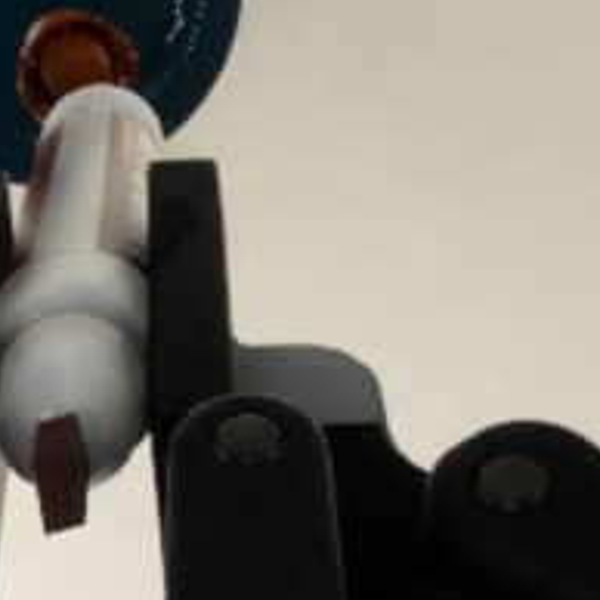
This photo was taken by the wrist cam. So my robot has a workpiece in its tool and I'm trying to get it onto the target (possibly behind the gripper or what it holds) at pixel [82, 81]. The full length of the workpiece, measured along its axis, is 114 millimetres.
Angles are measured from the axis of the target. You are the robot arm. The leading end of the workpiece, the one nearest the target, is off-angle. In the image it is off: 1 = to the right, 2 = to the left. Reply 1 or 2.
1
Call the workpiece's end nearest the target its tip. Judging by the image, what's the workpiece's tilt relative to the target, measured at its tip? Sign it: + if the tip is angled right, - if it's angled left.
7.7°
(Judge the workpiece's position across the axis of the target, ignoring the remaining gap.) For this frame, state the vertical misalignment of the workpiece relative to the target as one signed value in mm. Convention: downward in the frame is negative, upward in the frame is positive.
-7.3 mm
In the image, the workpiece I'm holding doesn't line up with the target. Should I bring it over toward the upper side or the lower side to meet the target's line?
upper
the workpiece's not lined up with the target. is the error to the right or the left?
to the right
